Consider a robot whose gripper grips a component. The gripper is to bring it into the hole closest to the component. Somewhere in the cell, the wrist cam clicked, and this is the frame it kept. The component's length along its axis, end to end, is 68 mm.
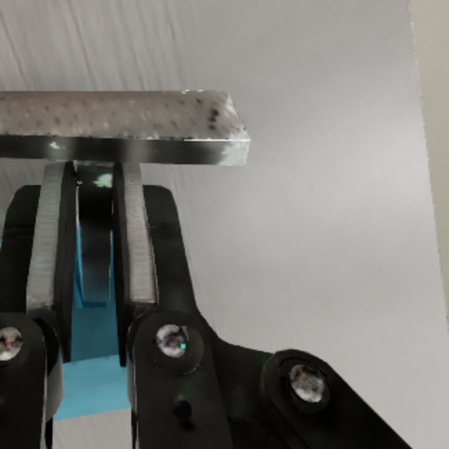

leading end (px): (94, 280)
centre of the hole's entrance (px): (87, 283)
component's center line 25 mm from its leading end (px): (92, 230)
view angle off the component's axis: 29°
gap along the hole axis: 7.1 mm
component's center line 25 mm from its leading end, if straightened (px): (83, 235)
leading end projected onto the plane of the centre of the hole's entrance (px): (96, 291)
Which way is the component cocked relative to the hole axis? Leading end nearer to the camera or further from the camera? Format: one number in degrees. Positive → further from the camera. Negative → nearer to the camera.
-1
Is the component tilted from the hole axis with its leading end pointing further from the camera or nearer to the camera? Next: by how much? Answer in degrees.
1° nearer
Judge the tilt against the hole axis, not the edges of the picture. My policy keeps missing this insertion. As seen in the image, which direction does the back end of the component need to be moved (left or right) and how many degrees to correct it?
Left, 6 degrees
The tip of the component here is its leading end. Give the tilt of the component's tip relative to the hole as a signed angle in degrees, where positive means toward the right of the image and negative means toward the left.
-6°
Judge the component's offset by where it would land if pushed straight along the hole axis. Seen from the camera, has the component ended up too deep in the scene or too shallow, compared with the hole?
Too shallow
